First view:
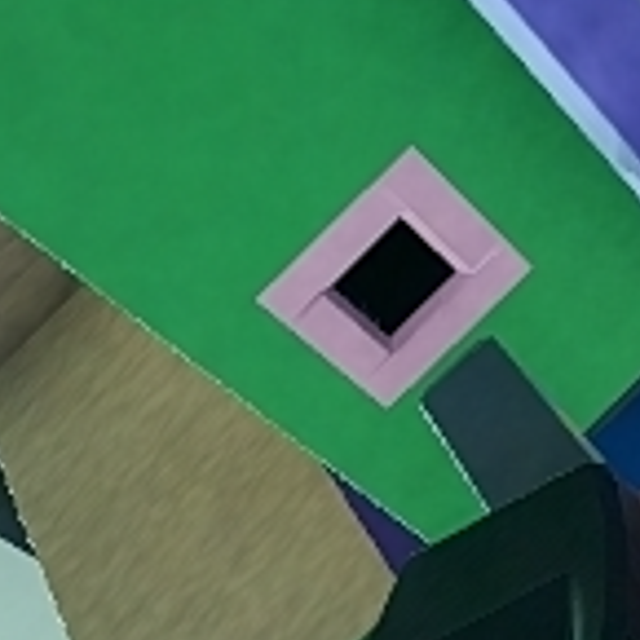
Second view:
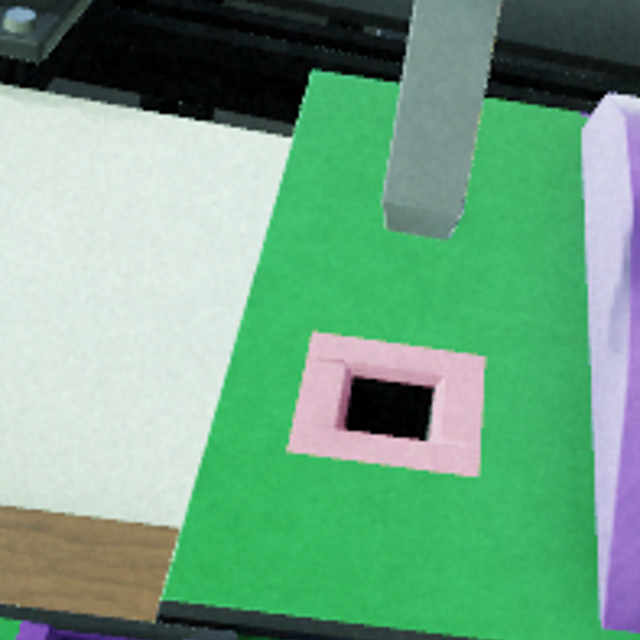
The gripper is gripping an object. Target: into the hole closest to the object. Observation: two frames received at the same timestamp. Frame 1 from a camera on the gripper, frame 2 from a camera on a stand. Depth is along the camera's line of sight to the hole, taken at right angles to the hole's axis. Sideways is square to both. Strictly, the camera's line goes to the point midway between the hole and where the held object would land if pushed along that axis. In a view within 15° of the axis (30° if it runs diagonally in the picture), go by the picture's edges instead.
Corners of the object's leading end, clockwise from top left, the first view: (418, 388), (480, 331), (532, 384), (471, 440)
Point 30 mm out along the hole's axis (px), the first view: (512, 422)
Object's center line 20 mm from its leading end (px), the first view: (534, 466)
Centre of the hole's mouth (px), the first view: (399, 283)
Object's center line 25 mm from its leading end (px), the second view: (452, 33)
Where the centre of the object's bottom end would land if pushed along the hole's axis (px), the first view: (381, 269)
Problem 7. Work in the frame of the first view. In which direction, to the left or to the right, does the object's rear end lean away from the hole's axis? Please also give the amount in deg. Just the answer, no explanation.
Left, 1°
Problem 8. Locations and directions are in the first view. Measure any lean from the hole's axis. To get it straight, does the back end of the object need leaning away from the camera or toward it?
Away from the camera
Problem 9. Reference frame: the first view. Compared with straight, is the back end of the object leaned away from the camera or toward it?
Toward the camera
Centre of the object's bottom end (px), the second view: (419, 226)
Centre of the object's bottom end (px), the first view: (475, 386)
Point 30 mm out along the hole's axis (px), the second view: (423, 211)
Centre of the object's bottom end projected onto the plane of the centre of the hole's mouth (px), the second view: (392, 386)
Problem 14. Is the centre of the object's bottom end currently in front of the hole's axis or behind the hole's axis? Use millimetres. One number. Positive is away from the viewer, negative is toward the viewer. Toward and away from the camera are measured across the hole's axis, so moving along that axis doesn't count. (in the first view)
-3.0
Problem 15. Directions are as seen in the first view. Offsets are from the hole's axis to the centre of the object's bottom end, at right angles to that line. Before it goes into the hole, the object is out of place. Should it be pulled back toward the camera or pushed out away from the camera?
Pushed out
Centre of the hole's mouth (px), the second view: (391, 401)
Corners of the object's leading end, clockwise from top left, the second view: (388, 209), (453, 220), (451, 243), (382, 231)
